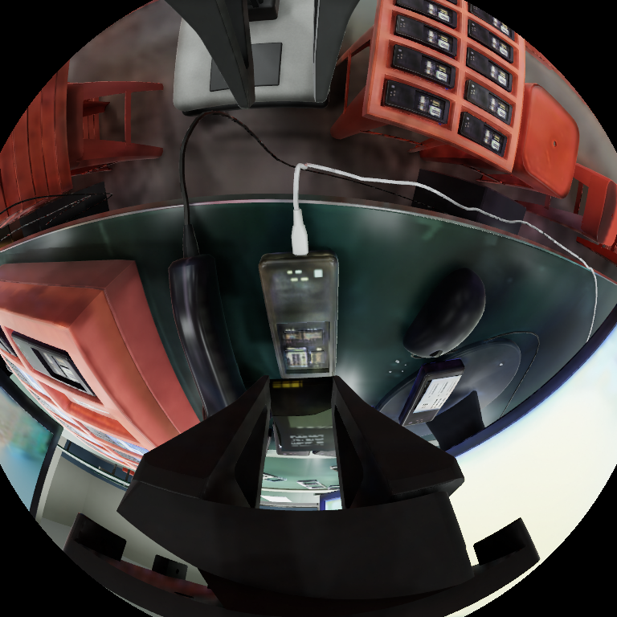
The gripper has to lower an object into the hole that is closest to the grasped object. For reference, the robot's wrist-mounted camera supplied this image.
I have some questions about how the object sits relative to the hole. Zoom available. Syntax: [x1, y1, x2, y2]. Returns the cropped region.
[170, 250, 410, 490]
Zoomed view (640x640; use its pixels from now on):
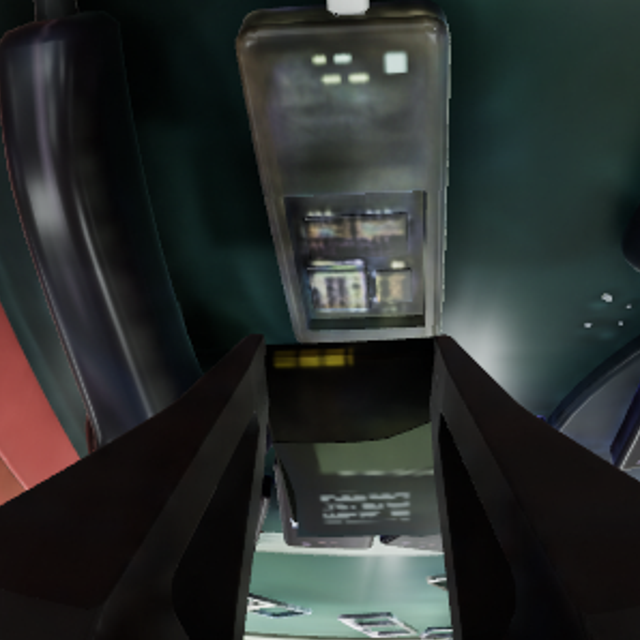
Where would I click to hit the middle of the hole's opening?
(361, 269)
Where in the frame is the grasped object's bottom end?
(357, 434)
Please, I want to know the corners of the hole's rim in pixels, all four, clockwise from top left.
(281, 196), (427, 190), (425, 326), (307, 331)
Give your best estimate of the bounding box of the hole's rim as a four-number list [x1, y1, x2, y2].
[281, 190, 427, 331]
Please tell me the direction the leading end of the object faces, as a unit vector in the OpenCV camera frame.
[-0.01, -0.38, 0.92]
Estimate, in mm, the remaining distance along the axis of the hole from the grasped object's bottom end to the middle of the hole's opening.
57.2 mm
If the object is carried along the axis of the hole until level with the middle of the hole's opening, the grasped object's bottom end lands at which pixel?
(358, 245)
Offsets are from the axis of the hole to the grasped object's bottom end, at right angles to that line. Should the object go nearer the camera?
No
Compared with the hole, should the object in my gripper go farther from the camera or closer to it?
It should go farther from the camera.
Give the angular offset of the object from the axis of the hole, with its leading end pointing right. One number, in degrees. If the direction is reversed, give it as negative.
0
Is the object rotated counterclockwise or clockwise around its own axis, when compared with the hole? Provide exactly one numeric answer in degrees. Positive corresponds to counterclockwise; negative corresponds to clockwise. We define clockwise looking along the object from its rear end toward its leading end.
0
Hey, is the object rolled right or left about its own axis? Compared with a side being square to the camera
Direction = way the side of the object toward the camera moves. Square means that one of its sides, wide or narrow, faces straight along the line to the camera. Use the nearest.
left
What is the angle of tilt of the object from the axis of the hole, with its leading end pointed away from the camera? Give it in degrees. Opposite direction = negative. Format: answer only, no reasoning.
14
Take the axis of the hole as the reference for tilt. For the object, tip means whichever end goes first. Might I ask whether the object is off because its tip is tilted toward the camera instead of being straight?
No
